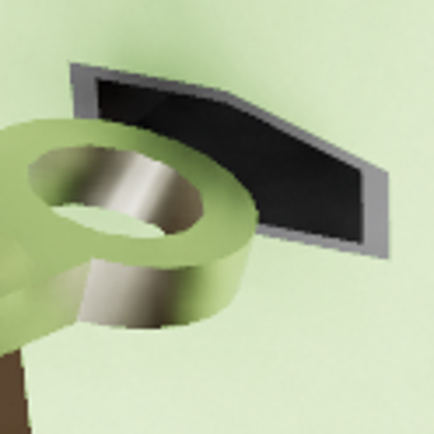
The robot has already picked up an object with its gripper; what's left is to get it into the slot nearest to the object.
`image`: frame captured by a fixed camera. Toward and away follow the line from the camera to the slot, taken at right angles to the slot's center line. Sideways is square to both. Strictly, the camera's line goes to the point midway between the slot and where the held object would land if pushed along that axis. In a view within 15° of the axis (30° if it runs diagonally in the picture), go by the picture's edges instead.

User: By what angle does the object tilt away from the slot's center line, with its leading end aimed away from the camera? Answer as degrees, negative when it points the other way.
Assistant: 9

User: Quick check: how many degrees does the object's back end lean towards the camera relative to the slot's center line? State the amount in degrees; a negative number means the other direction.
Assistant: 9

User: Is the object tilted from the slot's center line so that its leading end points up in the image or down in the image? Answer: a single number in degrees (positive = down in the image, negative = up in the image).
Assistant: 14

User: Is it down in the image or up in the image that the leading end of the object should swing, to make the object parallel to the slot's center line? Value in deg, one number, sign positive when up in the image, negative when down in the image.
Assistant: 14
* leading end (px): (199, 185)
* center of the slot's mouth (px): (229, 161)
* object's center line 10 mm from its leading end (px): (91, 228)
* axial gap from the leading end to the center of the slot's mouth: 3.5 mm
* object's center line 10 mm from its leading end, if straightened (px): (106, 272)
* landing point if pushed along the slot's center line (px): (230, 156)
